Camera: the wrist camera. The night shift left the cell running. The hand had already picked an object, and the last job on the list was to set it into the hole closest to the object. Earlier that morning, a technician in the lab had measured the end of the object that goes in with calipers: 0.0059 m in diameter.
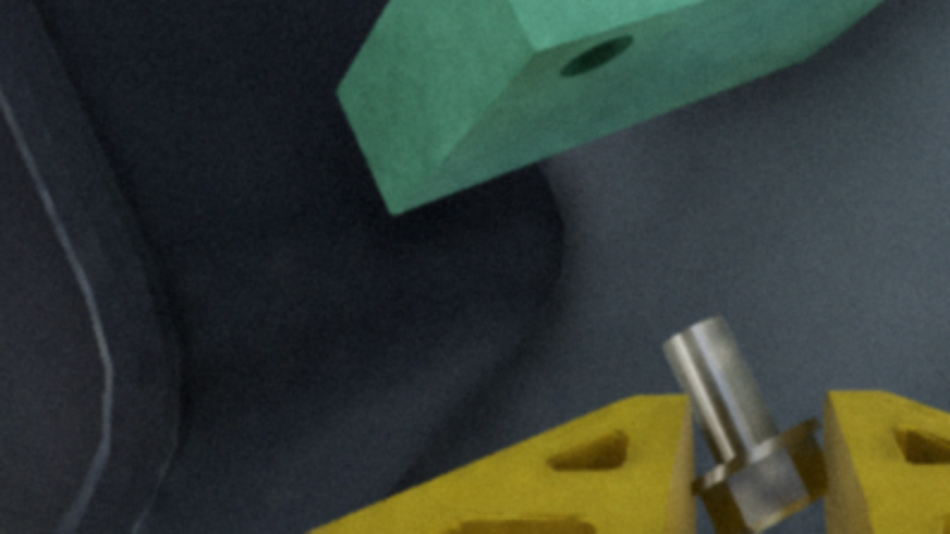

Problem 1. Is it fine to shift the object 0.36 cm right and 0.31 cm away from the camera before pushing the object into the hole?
Not yet. Tilt the object's rear end 7.7° away from the camera, pivoting on its leading end. Then make that move, and slide it straight in.

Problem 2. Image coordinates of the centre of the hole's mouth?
(597, 57)

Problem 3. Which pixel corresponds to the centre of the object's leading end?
(692, 331)

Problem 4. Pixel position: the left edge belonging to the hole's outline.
(559, 76)

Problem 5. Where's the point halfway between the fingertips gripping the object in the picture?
(758, 444)

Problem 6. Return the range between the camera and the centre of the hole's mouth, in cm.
11.0 cm

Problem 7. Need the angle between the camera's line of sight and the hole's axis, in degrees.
76.3°

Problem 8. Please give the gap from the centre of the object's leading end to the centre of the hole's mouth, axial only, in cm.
2.68 cm

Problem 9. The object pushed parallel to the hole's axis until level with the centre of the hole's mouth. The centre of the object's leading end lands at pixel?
(559, 67)

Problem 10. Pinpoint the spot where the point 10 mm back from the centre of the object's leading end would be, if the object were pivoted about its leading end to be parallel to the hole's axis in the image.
(746, 438)

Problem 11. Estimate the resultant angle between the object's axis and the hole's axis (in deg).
7.8°
